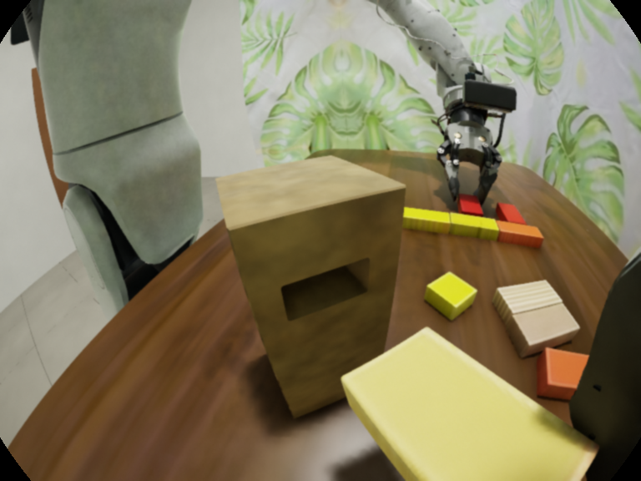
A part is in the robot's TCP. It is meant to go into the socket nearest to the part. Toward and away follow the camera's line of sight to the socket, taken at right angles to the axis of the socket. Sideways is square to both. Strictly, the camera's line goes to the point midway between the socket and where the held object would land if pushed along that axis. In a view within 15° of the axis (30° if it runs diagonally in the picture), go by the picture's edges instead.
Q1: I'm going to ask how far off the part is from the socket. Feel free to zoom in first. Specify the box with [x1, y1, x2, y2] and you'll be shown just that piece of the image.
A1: [150, 91, 540, 481]
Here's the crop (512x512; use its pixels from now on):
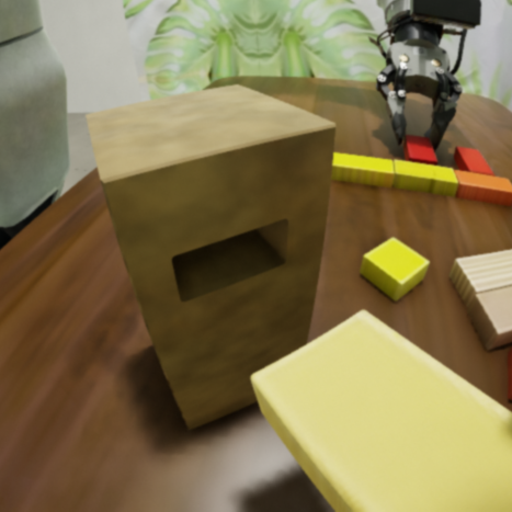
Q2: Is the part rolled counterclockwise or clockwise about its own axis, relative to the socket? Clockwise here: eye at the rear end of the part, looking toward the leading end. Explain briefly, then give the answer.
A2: Across its leading end, its midline runs from [254, 393] to [363, 328]
Matched to the socket, that would run from [253, 390] to [363, 332]
So it's rolled about 5° counterclockwise
Final answer: counterclockwise
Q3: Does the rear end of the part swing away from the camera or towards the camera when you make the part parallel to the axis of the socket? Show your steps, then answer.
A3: If it were straight, the part would be seen about 68° from end-on
It's seen about 56° from end-on
Its rear end leans 68 - 56 = 12° towards the camera, so its leading end points away from the camera
Final answer: away
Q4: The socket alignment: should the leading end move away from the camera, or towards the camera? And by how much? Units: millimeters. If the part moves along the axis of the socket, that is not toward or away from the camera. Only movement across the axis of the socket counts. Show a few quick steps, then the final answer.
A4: Leading end at [313, 361], socket at [234, 261]
Gap along the axis ≈ 27.8 mm
Pushed straight in, it lands at [253, 285]
Its miss has a component of 30.3 px away from the camera
Scale that way ≈ 2.51 px/mm
Offset = 30.3 / 2.51 = 12.1 mm
Final answer: towards, 12.1 mm
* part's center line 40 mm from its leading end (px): [444, 487]
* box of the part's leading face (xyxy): [247, 306, 363, 410]
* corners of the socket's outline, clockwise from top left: [170, 256], [288, 217], [285, 263], [181, 303]
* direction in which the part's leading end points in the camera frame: [-0.38, -0.24, 0.89]
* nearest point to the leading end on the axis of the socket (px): [298, 343]
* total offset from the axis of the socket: 12.1 mm
